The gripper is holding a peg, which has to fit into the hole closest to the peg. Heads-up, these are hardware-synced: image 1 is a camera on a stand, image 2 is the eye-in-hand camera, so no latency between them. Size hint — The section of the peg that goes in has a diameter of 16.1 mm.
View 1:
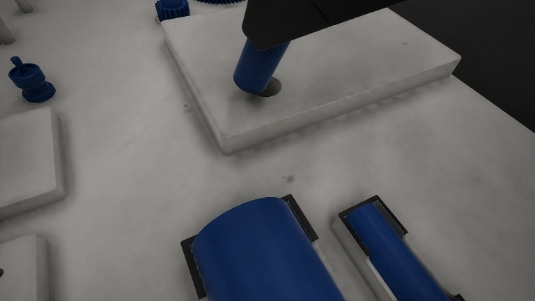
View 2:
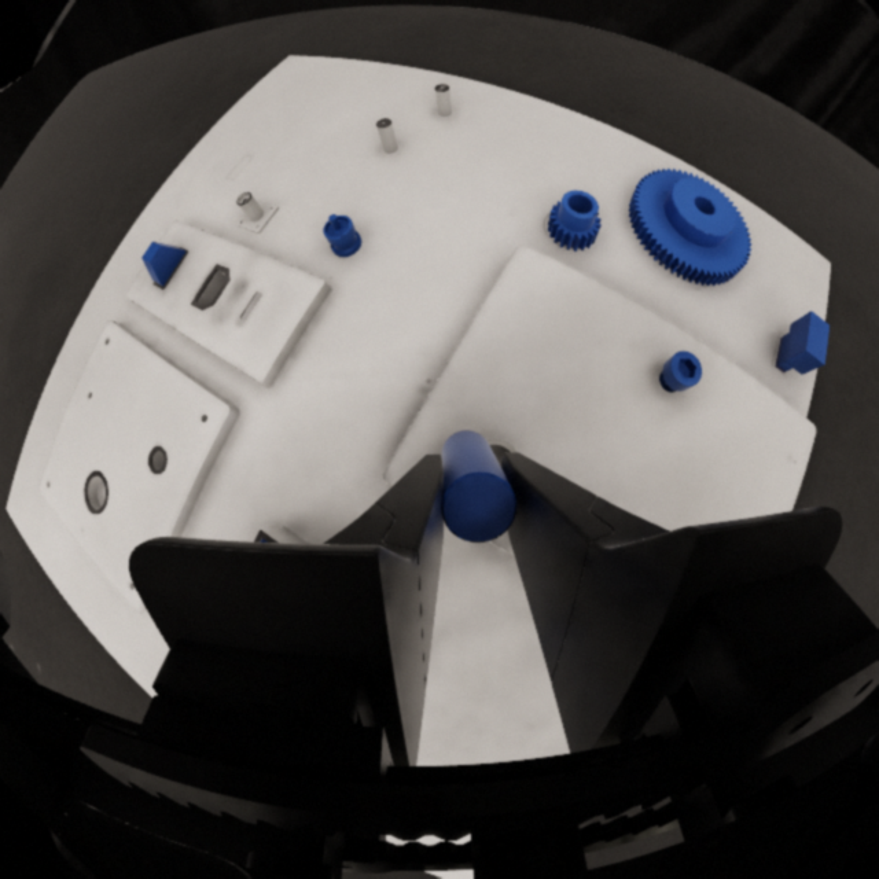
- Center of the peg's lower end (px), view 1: (249, 81)
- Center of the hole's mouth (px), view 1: (264, 85)
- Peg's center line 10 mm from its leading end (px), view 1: (256, 65)
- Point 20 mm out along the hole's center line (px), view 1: (266, 49)
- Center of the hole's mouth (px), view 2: (494, 464)
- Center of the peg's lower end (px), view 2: (466, 454)
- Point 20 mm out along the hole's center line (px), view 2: (497, 458)
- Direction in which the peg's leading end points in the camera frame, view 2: [0.00, -0.20, 0.98]
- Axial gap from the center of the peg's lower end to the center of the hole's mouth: 7.3 mm
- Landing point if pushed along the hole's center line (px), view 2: (467, 456)
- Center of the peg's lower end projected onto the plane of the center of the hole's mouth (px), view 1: (249, 93)
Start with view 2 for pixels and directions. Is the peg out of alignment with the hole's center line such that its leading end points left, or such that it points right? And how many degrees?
5° left
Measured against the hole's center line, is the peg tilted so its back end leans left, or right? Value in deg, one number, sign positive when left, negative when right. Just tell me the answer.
-5
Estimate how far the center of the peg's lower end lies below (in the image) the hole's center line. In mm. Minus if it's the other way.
-2.7
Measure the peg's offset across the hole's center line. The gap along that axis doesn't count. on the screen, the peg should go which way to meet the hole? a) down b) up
a
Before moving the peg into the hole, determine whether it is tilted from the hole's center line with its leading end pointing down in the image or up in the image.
Up
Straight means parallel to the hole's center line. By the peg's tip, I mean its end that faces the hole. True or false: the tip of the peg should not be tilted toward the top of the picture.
True
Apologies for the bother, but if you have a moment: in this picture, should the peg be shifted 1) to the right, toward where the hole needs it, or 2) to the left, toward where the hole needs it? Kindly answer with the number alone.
1
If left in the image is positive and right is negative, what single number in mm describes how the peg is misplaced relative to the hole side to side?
+9.4 mm
